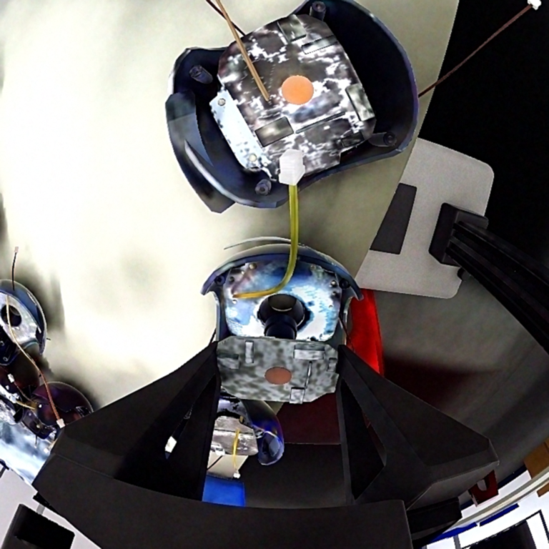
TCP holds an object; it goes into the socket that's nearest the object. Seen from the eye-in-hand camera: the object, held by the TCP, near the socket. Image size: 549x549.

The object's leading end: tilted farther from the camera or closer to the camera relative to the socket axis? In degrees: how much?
1° closer
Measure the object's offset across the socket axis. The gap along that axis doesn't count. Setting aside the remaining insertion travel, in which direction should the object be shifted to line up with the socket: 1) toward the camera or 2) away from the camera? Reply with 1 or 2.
1
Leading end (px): [280, 326]
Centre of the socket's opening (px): [281, 313]
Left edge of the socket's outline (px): [258, 312]
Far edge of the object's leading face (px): [280, 338]
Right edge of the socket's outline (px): [304, 314]
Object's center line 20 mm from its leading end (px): [279, 353]
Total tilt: 1°
